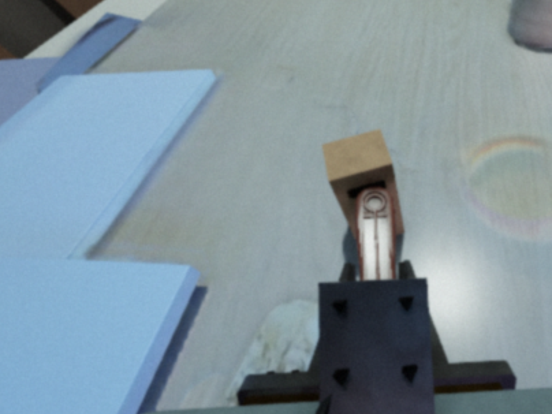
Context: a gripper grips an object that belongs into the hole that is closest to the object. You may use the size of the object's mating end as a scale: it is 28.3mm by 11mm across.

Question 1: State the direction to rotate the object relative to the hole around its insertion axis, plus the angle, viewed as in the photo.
counterclockwise, 7.5°
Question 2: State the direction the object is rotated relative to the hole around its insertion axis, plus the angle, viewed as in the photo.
clockwise, 7.5°
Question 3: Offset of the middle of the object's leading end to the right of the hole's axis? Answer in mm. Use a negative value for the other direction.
+5.4
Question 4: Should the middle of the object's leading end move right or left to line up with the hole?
left
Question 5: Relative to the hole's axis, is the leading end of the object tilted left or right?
right
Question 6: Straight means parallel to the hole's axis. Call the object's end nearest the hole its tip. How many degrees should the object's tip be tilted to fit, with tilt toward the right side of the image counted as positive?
-11.4°
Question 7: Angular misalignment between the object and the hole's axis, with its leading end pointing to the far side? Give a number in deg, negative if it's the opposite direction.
-4.5
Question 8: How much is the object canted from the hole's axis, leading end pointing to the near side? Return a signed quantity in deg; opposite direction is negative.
+4.5
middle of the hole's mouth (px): [366, 189]
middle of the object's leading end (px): [374, 189]
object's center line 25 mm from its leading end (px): [375, 218]
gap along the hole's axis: 1.0 mm
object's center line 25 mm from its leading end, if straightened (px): [381, 215]
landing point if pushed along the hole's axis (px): [373, 188]
